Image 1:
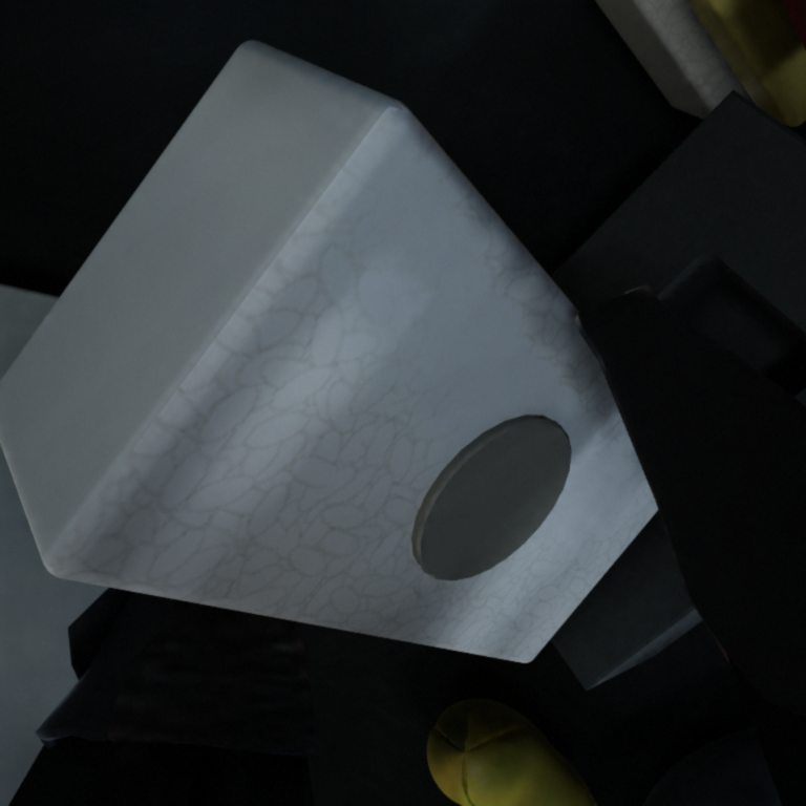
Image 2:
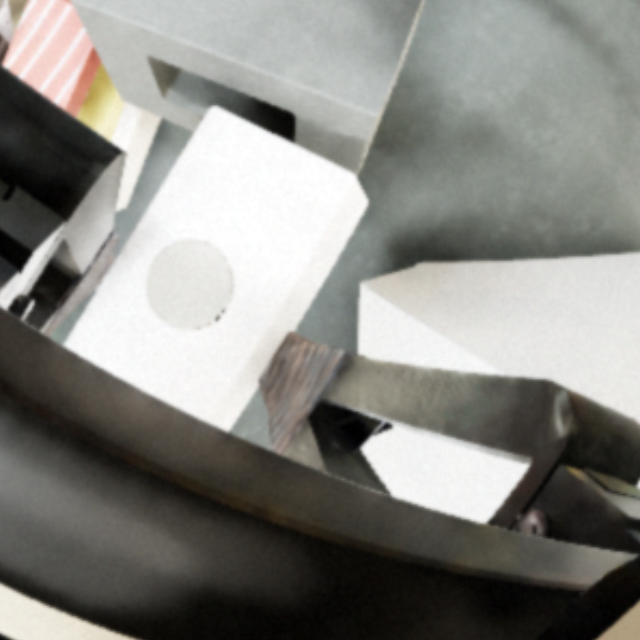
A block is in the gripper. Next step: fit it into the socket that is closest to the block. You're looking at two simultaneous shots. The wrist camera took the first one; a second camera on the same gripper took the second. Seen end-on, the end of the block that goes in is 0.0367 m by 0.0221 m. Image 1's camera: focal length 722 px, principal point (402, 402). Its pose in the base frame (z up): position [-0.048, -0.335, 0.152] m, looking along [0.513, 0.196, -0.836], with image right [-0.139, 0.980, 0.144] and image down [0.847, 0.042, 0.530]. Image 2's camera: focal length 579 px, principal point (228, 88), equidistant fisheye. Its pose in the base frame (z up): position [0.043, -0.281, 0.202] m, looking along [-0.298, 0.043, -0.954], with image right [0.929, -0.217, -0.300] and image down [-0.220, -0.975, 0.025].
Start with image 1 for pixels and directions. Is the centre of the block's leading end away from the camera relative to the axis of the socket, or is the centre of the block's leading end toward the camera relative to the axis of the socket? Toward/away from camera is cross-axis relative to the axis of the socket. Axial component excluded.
away

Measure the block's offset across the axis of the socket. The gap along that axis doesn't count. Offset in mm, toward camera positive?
-7.6 mm

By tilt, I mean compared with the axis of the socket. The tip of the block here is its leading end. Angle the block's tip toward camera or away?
away

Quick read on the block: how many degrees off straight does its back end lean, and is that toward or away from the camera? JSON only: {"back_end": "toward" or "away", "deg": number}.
{"back_end": "away", "deg": 5.2}

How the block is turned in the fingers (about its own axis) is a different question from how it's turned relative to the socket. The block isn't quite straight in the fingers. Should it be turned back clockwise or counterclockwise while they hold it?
It should be turned back clockwise, 33.9 degrees.

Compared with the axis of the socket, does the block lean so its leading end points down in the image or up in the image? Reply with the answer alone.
down

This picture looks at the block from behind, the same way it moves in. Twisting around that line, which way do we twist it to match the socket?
Clockwise.

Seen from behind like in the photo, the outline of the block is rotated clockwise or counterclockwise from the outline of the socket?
counterclockwise
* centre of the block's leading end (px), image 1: (558, 514)
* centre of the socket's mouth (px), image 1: (660, 397)
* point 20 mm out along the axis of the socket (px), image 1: (616, 371)
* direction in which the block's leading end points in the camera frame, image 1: [0.56, 0.35, 0.75]
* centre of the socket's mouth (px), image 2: (222, 106)
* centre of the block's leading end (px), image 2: (293, 152)
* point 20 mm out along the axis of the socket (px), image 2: (183, 177)
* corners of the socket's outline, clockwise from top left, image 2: (145, 54), (296, 114), (293, 154), (163, 99)
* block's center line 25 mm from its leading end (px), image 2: (234, 250)
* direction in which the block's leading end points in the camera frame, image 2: [0.52, -0.83, 0.20]
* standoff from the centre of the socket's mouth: 5.7 mm
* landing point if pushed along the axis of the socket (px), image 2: (303, 130)
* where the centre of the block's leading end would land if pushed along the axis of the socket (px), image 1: (573, 515)

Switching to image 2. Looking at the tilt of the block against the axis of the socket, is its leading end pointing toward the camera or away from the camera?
toward

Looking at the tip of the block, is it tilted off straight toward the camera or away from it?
Toward

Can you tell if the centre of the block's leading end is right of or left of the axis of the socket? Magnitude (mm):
right, 19.4 mm

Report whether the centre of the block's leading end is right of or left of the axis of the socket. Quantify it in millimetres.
right, 19.4 mm
